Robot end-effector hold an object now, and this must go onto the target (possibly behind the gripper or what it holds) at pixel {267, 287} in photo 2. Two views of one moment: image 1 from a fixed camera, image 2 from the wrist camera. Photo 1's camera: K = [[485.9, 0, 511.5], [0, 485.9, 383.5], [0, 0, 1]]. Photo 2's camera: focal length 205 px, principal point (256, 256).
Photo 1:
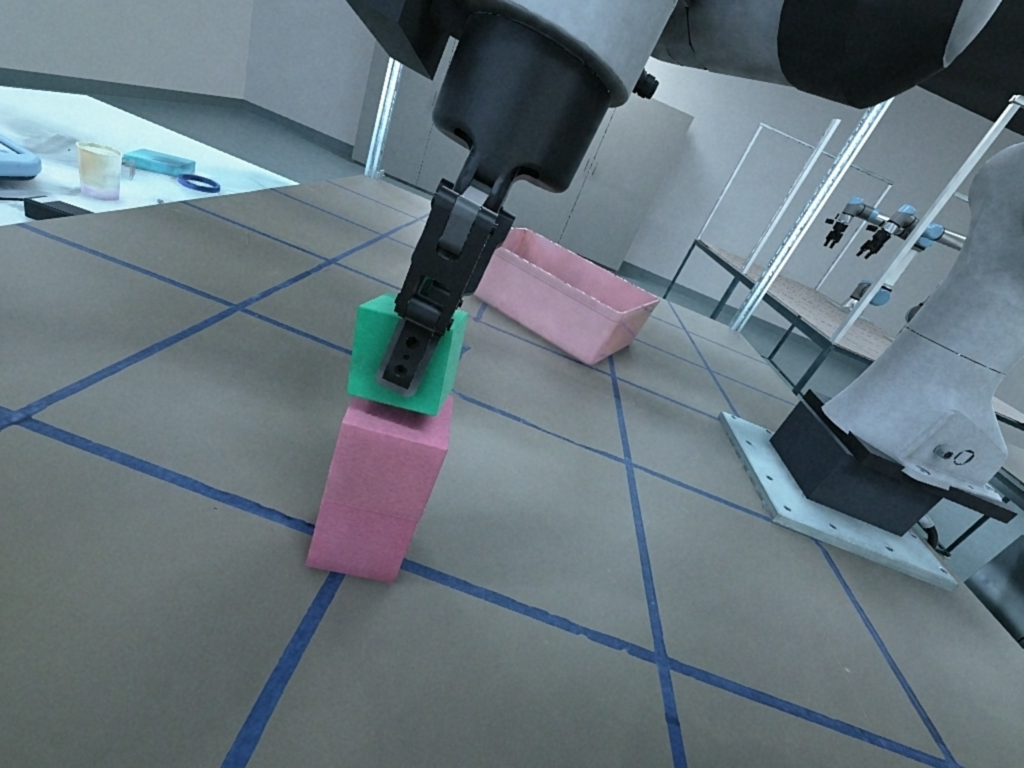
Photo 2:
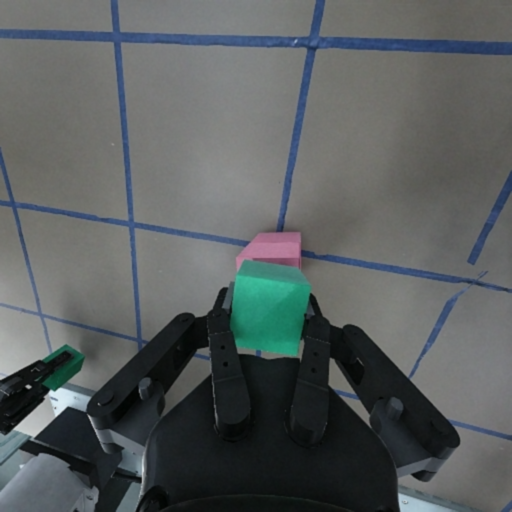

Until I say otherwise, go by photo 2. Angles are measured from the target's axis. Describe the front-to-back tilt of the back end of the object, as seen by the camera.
Leaning toward the camera

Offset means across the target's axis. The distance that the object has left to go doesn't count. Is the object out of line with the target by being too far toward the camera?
Yes

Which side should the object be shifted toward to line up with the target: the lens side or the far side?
the far side

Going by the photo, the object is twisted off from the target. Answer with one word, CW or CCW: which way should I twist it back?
CCW

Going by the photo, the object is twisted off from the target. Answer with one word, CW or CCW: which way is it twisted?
CW

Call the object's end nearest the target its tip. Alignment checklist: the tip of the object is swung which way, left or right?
left

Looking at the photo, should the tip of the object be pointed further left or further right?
It should be pointed further right.

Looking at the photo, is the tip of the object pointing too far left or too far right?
It's pointing too far left.
